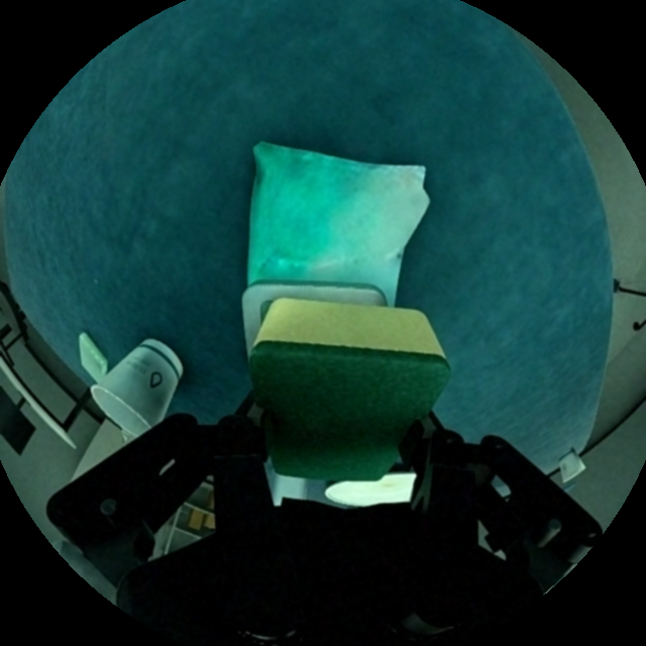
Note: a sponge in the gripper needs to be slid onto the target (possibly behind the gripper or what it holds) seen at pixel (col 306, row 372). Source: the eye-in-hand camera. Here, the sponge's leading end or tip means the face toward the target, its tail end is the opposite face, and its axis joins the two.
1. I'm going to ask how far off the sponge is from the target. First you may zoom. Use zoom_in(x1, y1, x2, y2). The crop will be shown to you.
zoom_in(160, 100, 550, 490)
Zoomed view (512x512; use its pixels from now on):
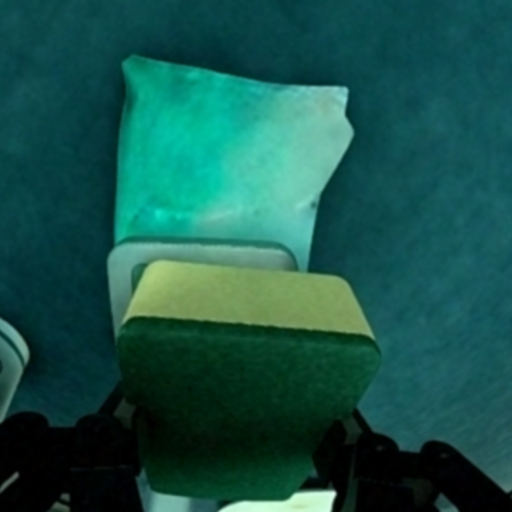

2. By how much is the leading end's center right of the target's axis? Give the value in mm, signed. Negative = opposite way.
18

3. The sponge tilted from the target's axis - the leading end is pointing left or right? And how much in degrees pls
left, 1°
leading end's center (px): (234, 382)
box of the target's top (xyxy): [93, 235, 303, 430]
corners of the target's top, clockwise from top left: (93, 235), (303, 253), (255, 430), (127, 415)
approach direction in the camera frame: [0.08, -0.56, 0.82]
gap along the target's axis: 9 mm
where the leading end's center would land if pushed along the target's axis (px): (234, 365)
